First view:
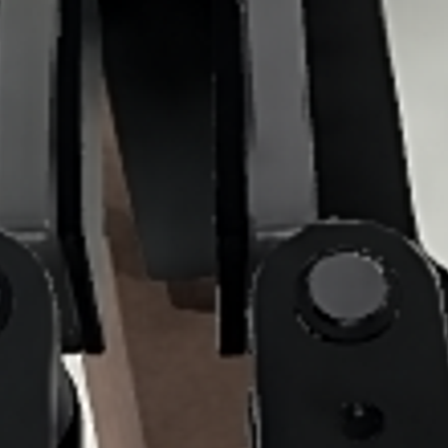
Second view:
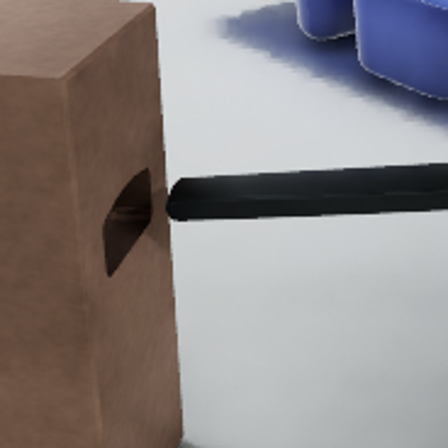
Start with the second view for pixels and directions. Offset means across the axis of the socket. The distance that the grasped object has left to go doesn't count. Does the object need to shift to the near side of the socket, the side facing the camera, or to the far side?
near
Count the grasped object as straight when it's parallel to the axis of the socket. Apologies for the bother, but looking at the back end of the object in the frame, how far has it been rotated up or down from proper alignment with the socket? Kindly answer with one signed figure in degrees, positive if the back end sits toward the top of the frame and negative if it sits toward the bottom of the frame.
+7°
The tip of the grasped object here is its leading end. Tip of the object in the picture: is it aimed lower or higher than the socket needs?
lower
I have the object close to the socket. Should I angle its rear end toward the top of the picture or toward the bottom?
Bottom
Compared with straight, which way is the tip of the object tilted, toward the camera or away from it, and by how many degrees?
Toward the camera, 9°
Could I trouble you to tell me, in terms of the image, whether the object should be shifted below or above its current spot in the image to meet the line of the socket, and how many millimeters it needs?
Below, 2.9 mm
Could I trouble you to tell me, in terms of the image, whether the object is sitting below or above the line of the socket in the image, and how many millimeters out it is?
Above, 2.9 mm
